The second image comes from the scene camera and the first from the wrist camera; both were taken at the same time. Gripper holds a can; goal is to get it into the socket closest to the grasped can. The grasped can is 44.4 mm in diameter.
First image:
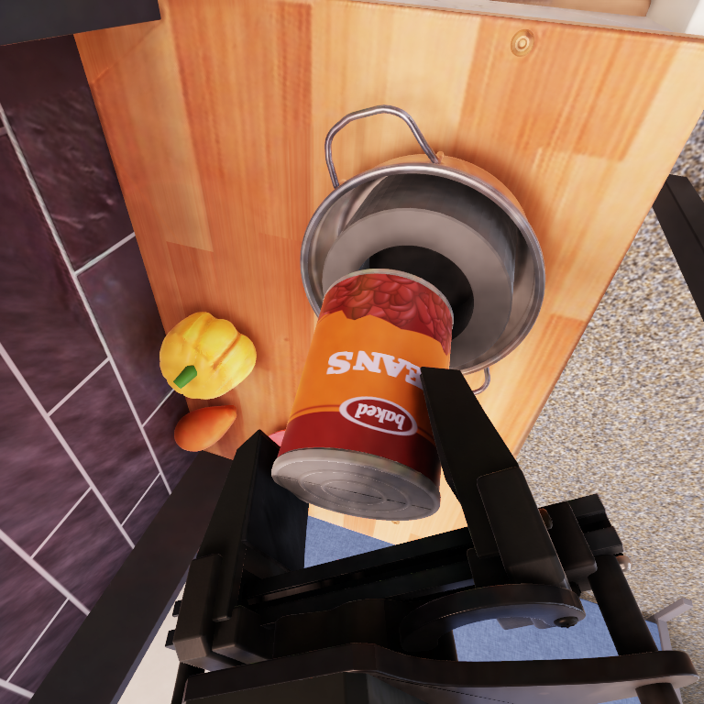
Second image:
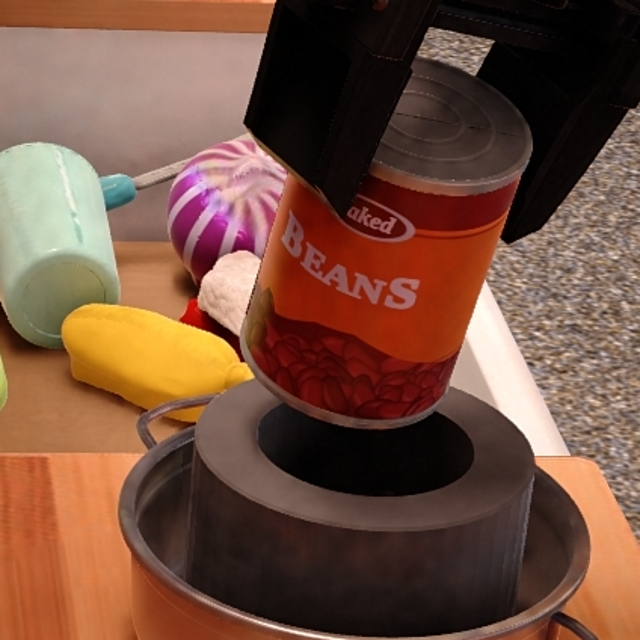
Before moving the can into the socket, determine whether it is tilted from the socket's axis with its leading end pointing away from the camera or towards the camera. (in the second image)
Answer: Away
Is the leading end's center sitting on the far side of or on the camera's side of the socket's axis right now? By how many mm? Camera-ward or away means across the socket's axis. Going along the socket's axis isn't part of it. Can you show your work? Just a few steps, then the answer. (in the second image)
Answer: The second image: leading end at (343, 359), socket at (365, 442)
The first image: leading end at (386, 315), socket at (410, 301)
Let g be the gap along the axis, d the offset away from the second image's camera, and s the offset to the right in the second image
s ≈ -6.2 mm
In the second image it looks 16.4 mm out along the axis: 0.88 g + 0.47 d = 16.4
In the first image it looks 7.4 mm out along the axis: 0.59 g - 0.81 d + 0.07 s = 7.4
Solving: g = 17.1 mm, d = 2.8 mm
=> Far side, 2.8 mm
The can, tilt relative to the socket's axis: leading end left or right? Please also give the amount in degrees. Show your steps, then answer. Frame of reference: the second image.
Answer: Leading end at (343, 359)
50 mm back along its center line: (407, 163)
If it were straight, that would be at (367, 134)
The difference has a component of 42.4 px right
At about 5.1 px/mm, that's 42.4 / 5.1 = 8.3 mm
Its rear end leans asin(8.3 / 50) = 10° that way, so its leading end points left
=> Left, 10°
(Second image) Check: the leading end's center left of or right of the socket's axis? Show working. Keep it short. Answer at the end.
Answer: Leading end at (343, 359), socket at (365, 442)
Gap along the axis ≈ 17.1 mm
Pushed straight in, it lands at (336, 432)
Its miss has a component of 29.8 px left
Scale that way ≈ 4.82 px/mm
Offset = 29.8 / 4.82 = 6.2 mm
=> Left
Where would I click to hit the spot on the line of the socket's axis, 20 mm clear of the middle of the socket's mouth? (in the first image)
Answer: (398, 333)
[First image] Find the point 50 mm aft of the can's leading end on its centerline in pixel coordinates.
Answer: (361, 453)
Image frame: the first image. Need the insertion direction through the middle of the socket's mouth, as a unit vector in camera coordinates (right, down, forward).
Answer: [0.30, -0.64, 0.71]
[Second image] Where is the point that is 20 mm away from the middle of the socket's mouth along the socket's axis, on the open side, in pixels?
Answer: (374, 356)
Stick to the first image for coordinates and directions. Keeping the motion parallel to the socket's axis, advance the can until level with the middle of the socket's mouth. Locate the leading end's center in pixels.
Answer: (398, 288)
